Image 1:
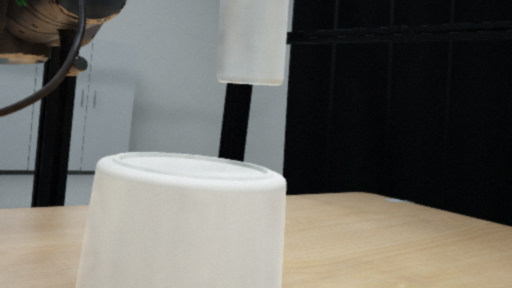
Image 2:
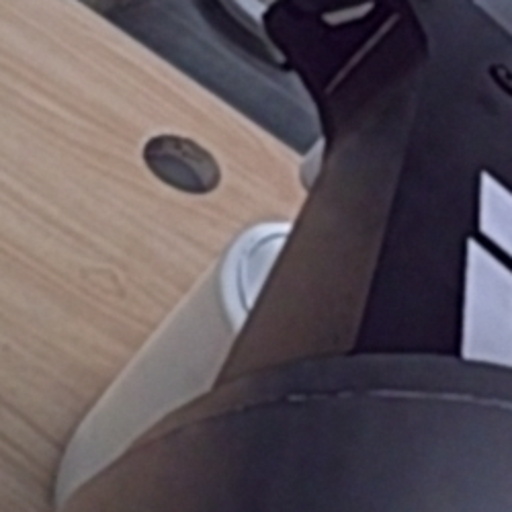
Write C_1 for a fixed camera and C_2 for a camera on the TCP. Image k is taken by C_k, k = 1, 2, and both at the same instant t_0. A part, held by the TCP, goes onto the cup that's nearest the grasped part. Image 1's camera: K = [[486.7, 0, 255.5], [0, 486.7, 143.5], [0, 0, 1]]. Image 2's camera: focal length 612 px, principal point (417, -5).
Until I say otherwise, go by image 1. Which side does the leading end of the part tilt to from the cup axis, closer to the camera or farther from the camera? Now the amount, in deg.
4 degrees farther

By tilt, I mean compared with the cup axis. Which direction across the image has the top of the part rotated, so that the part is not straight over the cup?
Left

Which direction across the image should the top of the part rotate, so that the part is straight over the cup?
Right

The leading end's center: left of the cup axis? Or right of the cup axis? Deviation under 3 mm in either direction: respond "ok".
Right

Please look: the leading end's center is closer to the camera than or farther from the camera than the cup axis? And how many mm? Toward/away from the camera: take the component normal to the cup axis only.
8.3 mm farther
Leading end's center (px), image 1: (249, 83)
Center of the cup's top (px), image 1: (194, 167)
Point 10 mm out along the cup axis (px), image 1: (197, 139)
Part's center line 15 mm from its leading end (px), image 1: (252, 41)
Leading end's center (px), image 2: (327, 190)
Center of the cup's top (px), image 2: (315, 301)
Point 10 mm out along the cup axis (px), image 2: (333, 278)
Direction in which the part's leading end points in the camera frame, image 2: [-0.66, 0.73, 0.16]
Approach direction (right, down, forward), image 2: [-0.59, 0.79, 0.19]
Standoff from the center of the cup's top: 31.8 mm
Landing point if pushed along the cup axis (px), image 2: (272, 262)
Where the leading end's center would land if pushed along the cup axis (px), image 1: (240, 169)
